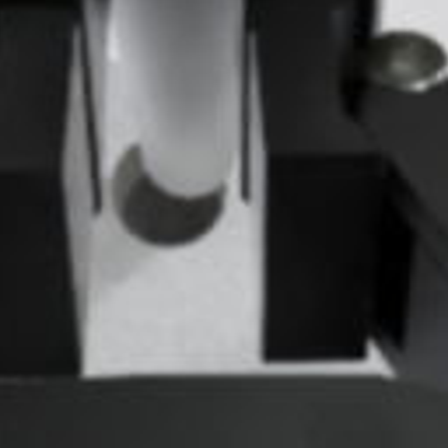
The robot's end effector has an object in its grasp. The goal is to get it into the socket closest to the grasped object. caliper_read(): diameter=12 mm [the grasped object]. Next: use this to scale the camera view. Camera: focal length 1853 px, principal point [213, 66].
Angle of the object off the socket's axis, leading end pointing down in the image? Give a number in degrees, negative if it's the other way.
+0.5
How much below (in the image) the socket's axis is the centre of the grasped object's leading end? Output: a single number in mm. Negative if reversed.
-3.1
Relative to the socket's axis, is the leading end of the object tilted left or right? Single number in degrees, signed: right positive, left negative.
+0.3
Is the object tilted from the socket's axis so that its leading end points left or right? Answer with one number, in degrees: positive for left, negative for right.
-0.3
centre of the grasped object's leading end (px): [189, 151]
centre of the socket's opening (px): [168, 189]
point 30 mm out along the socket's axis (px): [164, 158]
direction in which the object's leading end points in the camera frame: [0.00, 0.20, 0.98]
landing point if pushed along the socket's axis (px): [190, 166]
